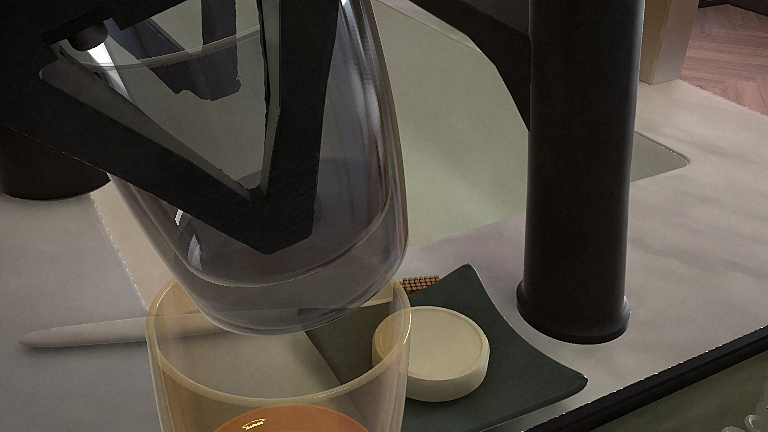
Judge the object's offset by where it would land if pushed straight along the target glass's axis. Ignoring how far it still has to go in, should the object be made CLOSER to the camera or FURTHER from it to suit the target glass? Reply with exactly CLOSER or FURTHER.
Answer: CLOSER
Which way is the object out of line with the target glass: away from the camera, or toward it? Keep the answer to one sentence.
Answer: It is out of line away from the camera.
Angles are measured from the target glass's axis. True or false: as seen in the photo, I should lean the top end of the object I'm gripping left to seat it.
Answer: False
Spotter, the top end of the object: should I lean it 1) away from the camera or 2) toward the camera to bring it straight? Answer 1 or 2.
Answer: 1
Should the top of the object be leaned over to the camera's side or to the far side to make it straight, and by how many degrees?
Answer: To the far side, 5 degrees.
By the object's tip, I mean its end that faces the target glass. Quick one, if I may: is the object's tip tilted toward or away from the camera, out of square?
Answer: Away
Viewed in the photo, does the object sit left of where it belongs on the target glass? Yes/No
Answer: No
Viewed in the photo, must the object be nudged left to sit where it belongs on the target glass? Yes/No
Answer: Yes
